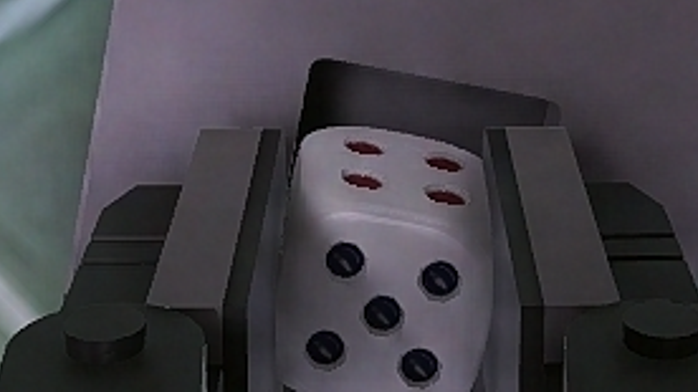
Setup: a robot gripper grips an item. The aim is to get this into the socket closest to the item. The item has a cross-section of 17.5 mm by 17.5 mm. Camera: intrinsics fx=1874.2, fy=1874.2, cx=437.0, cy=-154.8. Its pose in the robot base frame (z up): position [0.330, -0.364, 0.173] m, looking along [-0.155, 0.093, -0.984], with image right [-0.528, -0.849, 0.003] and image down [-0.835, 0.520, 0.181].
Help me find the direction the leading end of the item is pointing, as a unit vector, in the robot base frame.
[0.05, -0.01, -1.00]

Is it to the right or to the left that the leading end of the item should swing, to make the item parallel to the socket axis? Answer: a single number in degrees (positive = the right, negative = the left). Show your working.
Leading end at [383, 221]
10 mm back along its center line: [382, 272]
If it were straight, that would be at [380, 267]
The difference has a component of 2.6 px to the right
At about 12.17 px/mm, that's 2.6 / 12.17 = 0.2 mm
Its rear end leans asin(0.2 / 10) = 1° that way, so its leading end points to the left
Answer: 1

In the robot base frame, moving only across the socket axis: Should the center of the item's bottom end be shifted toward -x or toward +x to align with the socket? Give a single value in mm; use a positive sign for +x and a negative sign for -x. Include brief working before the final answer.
Move to the right ≈ 2.6 mm, along [-0.57, -0.82, 0.00]
Move further from the camera ≈ -1.7 mm, along [-0.82, 0.57, 0.00]
x: 2.6 × -0.57 + -1.7 × -0.82 = -0.1 mm
Answer: -0.1

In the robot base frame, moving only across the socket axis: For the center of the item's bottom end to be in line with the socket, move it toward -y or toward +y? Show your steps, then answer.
Move to the right ≈ 2.6 mm, along [-0.57, -0.82, 0.00]
Move further from the camera ≈ -1.7 mm, along [-0.82, 0.57, 0.00]
y: 2.6 × -0.82 + -1.7 × 0.57 = -3.1 mm
Answer: -y

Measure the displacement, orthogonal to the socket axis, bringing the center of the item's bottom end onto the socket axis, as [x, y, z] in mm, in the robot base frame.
[0.0, -3.1, 0.0]

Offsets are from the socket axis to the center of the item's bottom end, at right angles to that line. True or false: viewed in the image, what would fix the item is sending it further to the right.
True

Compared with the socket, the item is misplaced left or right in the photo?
Left

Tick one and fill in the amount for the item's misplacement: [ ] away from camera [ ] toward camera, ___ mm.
Away from camera, 1.7 mm

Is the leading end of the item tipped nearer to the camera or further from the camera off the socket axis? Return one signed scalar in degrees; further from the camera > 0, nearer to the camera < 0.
-3

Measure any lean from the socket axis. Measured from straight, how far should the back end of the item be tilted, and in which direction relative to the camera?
3°, toward the camera

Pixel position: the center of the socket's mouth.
[413, 198]

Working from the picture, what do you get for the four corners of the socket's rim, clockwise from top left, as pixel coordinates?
[311, 55], [564, 102], [513, 338], [266, 293]

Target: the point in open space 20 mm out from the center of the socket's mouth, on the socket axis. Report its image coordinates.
[411, 293]

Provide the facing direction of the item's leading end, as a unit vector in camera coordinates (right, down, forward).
[-0.02, -0.23, 0.97]

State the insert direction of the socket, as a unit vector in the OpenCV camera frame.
[0.00, -0.18, 0.98]

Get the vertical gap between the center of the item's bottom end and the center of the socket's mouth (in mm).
1.2 mm

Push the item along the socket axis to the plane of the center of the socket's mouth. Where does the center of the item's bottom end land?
[383, 216]
